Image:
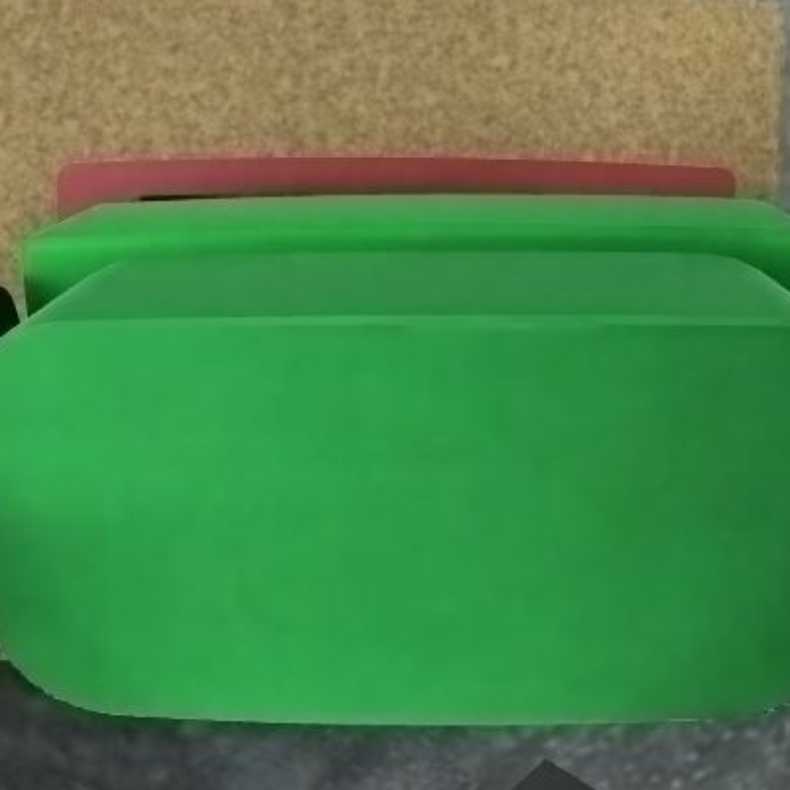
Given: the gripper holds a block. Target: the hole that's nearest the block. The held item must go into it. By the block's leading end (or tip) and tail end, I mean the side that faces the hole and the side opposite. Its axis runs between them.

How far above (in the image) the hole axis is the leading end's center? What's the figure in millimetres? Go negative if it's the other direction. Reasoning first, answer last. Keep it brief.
Leading end at x=428, y=361, hole at x=412, y=334
Gap along the axis ≈ 23.2 mm
Pushed straight in, it lands at x=391, y=317
Its miss has a component of 17.8 px toward the top of the picture
Scale that way ≈ 8.45 px/mm
Offset = 17.8 / 8.45 = 2.1 mm
Answer: 2.1

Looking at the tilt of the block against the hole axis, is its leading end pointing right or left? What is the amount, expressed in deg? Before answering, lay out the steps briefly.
Leading end at x=428, y=361
30 mm back along its center line: x=424, y=488
If it were straight, that would be at x=509, y=457
The difference has a component of 82.9 px left
At about 14.48 px/mm, that's 82.9 / 14.48 = 5.7 mm
Its tail end leans asin(5.7 / 30) = 11° that way, so its leading end points right
Answer: Right, 11°

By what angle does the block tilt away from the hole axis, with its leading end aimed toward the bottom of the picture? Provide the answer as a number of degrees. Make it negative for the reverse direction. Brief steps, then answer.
Leading end at x=428, y=361
30 mm back along its center line: x=424, y=488
If it were straight, that would be at x=509, y=457
The difference has a component of 29.5 px toward the bottom of the picture
At about 14.04 px/mm, that's 29.5 / 14.04 = 2.1 mm
Its tail end leans asin(2.1 / 30) = 4° that way, so its leading end points toward the top of the picture
Answer: -4

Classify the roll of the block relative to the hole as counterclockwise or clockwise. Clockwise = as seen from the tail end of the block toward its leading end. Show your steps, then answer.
Across its leading end, its midline runs from x=102, y=363 to x=756, y=361
Matched to the hole, that would run from x=102, y=353 to x=754, y=371
So it's rolled about 2° counterclockwise
Answer: Counterclockwise
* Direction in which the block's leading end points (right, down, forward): [0.05, -0.34, 0.94]
